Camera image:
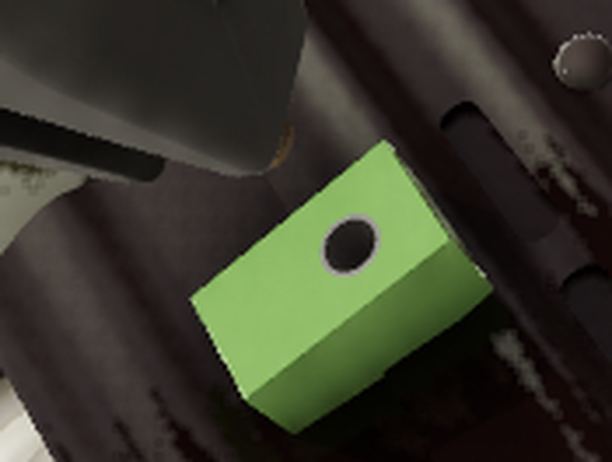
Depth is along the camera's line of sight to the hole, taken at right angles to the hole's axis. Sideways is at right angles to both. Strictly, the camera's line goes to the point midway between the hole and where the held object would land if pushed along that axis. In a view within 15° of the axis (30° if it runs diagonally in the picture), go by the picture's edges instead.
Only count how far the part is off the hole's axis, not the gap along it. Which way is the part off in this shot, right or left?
It's off to the right.
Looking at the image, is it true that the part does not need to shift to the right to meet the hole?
Yes
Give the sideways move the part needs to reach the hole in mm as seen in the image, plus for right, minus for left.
-1.3 mm
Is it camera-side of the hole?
No.
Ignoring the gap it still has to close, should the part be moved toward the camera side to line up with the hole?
Yes
